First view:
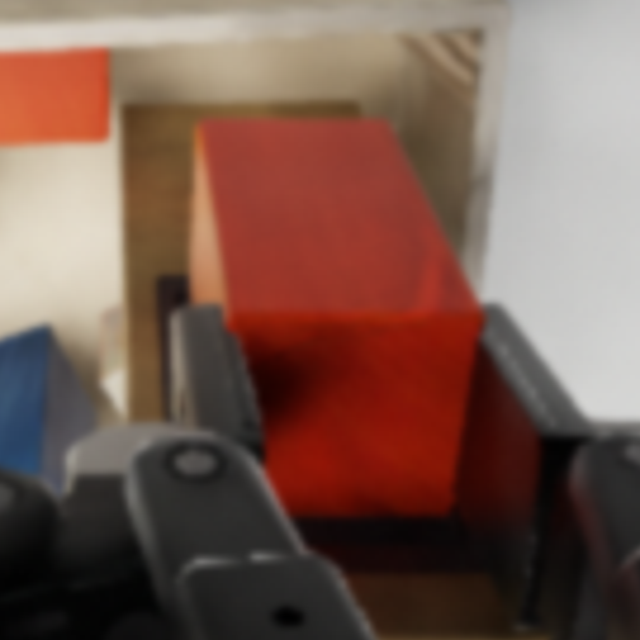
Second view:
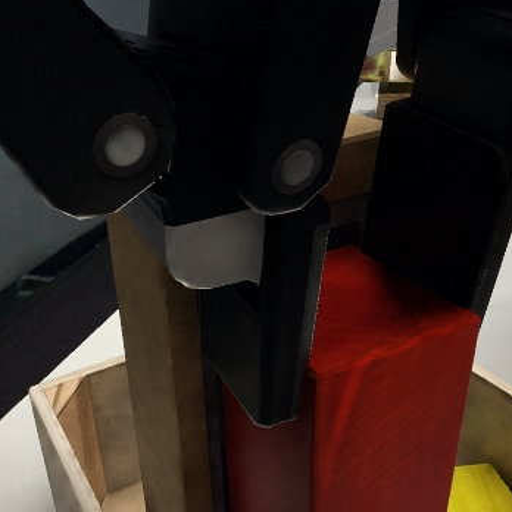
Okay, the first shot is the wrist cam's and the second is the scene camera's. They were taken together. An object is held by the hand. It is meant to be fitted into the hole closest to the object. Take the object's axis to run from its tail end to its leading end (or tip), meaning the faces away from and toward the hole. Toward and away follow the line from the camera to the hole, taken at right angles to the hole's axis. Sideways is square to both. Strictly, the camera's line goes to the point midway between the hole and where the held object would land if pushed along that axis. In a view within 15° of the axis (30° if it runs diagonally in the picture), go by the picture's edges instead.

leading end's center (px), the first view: (305, 388)
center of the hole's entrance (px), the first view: (298, 400)
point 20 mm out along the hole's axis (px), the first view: (306, 273)
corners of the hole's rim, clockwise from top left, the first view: (173, 291), (377, 288), (462, 544), (195, 546)
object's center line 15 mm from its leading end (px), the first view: (313, 294)
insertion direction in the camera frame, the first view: [0.02, 0.87, 0.49]
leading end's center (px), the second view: (285, 388)
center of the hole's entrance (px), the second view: (287, 378)
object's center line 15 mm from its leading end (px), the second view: (333, 437)
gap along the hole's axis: 0.7 mm
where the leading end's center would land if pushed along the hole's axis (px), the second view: (283, 386)
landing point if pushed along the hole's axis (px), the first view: (304, 393)
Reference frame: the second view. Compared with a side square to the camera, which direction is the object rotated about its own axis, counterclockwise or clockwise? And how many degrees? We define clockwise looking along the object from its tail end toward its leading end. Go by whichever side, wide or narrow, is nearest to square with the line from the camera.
clockwise, 33.6 deg
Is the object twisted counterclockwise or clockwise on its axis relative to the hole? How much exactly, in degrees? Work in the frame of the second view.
counterclockwise, 0.4 deg
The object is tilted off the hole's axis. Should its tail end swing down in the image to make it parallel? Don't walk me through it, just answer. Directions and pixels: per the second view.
no
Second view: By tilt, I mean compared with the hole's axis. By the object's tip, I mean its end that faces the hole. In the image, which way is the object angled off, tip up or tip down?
Tip up
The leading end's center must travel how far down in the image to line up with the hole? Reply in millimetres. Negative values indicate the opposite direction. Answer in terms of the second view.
-1.9
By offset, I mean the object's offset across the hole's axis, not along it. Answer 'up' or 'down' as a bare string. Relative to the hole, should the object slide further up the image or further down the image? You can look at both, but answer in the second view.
up
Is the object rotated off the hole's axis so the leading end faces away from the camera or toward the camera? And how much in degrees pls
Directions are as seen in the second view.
0.0 deg
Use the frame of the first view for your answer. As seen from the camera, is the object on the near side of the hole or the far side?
far
